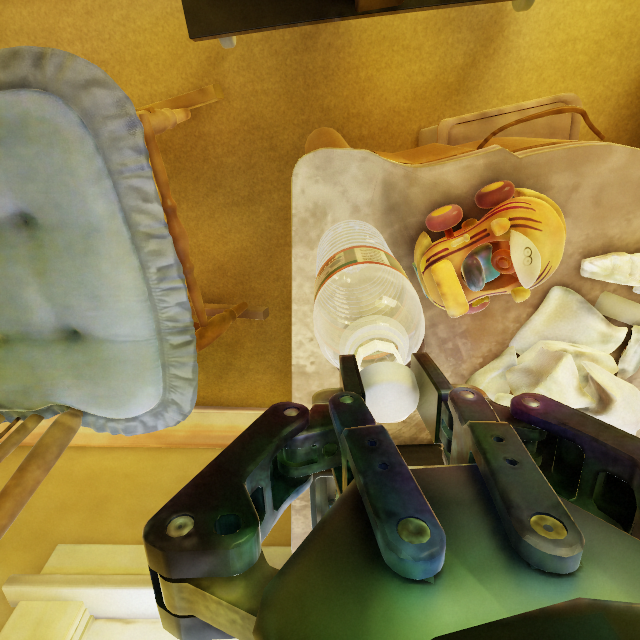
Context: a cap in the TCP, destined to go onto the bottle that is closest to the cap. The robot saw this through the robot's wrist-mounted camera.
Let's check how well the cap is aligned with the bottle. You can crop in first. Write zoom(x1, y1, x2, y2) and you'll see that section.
zoom(290, 310, 410, 430)
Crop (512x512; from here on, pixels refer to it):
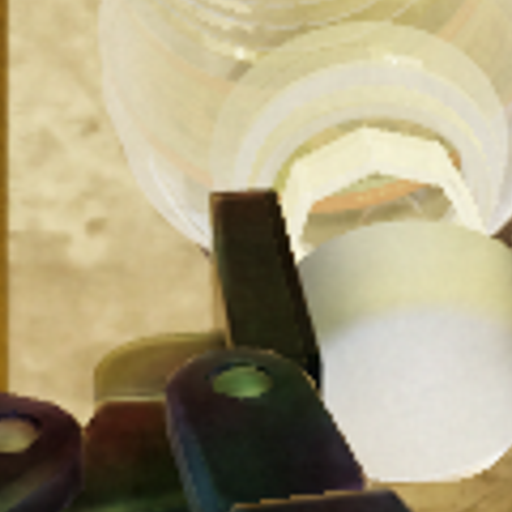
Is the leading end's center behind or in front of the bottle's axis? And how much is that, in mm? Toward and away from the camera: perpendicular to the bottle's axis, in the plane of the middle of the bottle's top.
0 mm
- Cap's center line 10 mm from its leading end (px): (415, 392)
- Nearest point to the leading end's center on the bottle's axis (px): (399, 319)
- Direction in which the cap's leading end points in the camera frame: [-0.02, -0.60, 0.80]
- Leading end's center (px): (399, 318)
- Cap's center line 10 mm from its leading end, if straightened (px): (414, 378)
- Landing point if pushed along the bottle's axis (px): (381, 248)
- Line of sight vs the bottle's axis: 35 degrees
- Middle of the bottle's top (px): (382, 249)
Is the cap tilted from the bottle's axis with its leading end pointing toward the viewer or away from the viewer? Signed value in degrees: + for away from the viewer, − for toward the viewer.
-10
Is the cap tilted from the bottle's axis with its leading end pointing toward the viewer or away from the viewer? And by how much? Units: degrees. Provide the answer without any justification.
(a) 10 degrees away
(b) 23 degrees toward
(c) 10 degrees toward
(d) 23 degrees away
c
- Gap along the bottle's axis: 13 mm
